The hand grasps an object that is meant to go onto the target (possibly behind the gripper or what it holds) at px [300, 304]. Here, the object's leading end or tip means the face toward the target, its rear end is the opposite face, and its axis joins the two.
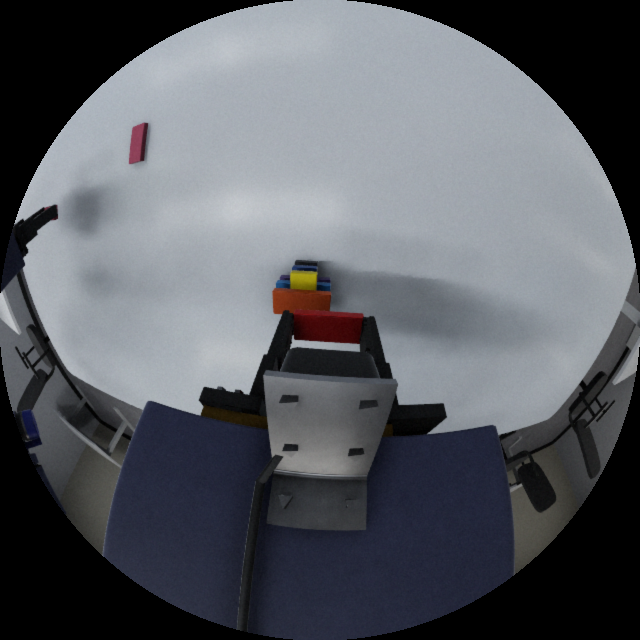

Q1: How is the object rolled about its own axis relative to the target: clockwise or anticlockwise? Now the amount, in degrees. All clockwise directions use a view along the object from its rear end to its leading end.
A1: Anticlockwise, 1 degree
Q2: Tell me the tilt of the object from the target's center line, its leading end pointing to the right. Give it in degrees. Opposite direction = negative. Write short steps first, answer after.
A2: Leading end at [328, 324]
10 mm back along its center line: [327, 332]
If it were straight, that would be at [328, 333]
The difference has a component of 0.1 px to the left
At about 1.66 px/mm, that's 0.1 / 1.66 = 0.1 mm
Its rear end leans asin(0.1 / 10) = 1° that way, so its leading end points to the right
=> 1
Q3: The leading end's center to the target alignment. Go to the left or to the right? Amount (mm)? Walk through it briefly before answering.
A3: Leading end at [328, 324], target at [300, 304]
Gap along the axis ≈ 23.8 mm
Pushed straight on, it lands at [328, 306]
Its miss has a component of 27.9 px to the right
Scale that way ≈ 1.36 px/mm
Offset = 27.9 / 1.36 = 20.5 mm
=> Left, 20.5 mm
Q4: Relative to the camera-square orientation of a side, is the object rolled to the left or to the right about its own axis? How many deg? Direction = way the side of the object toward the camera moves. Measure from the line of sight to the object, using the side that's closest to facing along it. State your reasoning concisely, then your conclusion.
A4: Across its leading end, its midline runs from [294, 321] to [361, 326]
Square to the camera, that would run from [295, 322] to [361, 325]
So it's rolled about 1° to the right
=> Right, 1 degree
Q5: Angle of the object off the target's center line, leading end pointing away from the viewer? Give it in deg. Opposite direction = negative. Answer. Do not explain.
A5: 1
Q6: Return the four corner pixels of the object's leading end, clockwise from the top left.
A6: [294, 308], [363, 312], [359, 338], [295, 334]
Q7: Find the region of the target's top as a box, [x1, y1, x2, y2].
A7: [271, 290, 331, 318]
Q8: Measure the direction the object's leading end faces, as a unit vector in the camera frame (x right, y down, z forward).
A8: [0.06, -0.51, 0.86]
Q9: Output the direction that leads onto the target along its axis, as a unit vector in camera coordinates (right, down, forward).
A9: [0.05, -0.53, 0.85]
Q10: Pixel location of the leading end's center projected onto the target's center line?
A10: [296, 322]
